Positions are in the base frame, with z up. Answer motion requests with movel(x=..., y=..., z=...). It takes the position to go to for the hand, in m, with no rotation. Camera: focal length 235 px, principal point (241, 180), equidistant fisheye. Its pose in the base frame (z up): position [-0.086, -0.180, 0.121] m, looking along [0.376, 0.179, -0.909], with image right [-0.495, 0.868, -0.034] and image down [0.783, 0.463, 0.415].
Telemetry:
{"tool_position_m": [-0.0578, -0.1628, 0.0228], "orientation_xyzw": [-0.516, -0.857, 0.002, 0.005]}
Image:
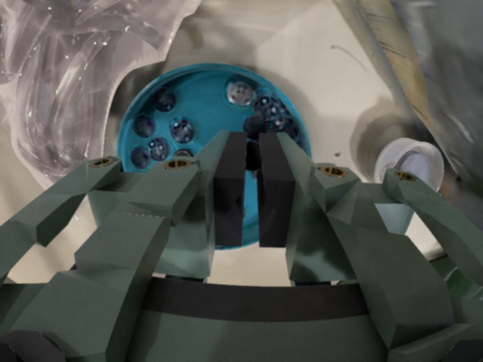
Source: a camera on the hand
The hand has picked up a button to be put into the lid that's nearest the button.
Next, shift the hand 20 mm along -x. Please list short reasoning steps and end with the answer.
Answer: Now at [-0.0578, -0.1628, 0.0228]
Move by [-0.0200, 0.0000, 0.0000]
x: -0.0578 - 0.0200 = -0.0778
y: -0.1628 + 0.0000 = -0.1628
z: 0.0228 + 0.0000 = 0.0228
Answer: movel(x=-0.0778, y=-0.1628, z=0.0228)
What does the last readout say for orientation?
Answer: [-0.516, -0.857, 0.002, 0.005]
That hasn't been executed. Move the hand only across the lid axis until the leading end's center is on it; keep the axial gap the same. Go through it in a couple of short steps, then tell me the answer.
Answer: Now at [-0.0578, -0.1628, 0.0228]
Move by [0.0185, -0.0140, 0.0000]
x: -0.0578 + 0.0185 = -0.0393
y: -0.1628 - 0.0140 = -0.1768
z: 0.0228 + 0.0000 = 0.0228
Answer: movel(x=-0.0393, y=-0.1768, z=0.0228)
